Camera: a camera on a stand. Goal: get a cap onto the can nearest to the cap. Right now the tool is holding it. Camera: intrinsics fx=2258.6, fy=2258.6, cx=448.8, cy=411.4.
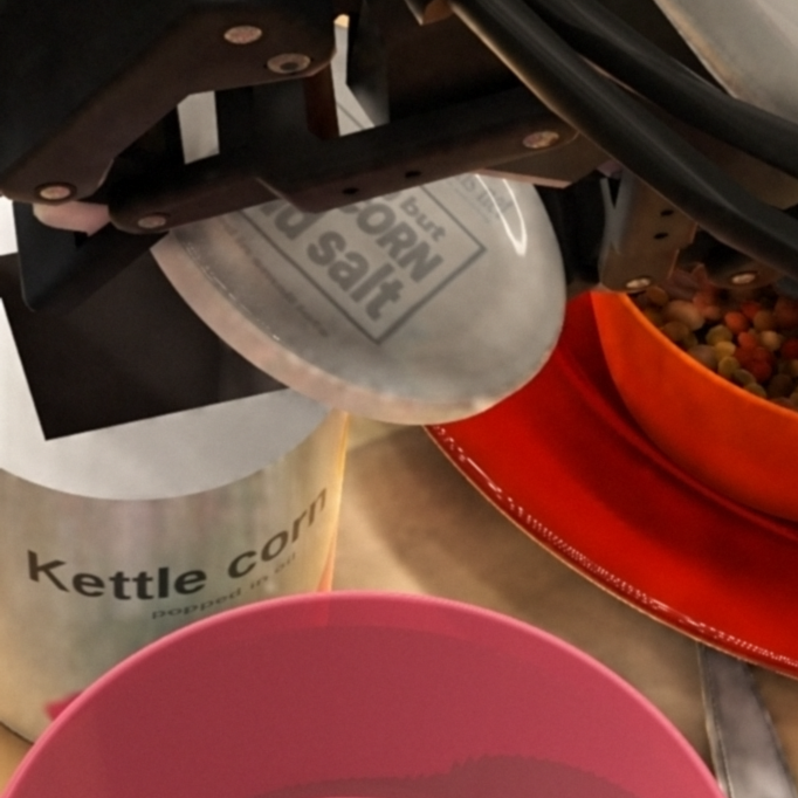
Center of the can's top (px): (136, 321)
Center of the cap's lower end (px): (339, 224)
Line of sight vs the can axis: 41°
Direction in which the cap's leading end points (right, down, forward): [-0.52, 0.55, 0.65]
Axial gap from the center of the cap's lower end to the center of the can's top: 24 mm
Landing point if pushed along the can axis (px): (332, 324)

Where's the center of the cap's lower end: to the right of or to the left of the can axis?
Right

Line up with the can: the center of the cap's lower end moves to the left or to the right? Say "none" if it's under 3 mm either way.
Left

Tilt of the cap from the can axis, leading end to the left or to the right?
Left

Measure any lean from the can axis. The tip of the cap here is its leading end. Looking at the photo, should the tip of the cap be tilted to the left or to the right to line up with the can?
To the right.
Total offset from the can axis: 33 mm
